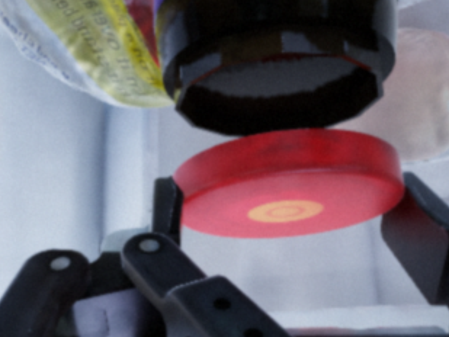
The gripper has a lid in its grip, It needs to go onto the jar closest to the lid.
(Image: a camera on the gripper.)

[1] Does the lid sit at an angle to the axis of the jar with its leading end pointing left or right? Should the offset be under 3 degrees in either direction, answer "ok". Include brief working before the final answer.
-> Leading end at (281, 175)
10 mm back along its center line: (284, 208)
If it were straight, that would be at (283, 209)
The difference has a component of 1.5 px right
At about 3.59 px/mm, that's 1.5 / 3.59 = 0.4 mm
Its tail end leans asin(0.4 / 10) = 2° that way, so its leading end points left
=> ok
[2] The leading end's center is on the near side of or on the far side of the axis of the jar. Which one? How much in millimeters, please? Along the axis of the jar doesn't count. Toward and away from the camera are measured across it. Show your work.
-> Leading end at (281, 175), jar at (276, 102)
Gap along the axis ≈ 18.2 mm
Pushed straight on, it lands at (277, 117)
Its miss has a component of 14.9 px to the far side
Scale that way ≈ 1.34 px/mm
Offset = 14.9 / 1.34 = 11.1 mm
=> 11.1 mm to the far side
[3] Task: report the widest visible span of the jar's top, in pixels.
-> 209
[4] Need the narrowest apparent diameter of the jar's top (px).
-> 84
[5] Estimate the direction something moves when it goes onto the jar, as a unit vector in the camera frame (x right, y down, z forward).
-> [0.00, -0.96, 0.27]
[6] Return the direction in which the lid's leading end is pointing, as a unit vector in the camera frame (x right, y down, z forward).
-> [-0.03, -0.94, 0.34]
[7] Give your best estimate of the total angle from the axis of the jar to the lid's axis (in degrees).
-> 4
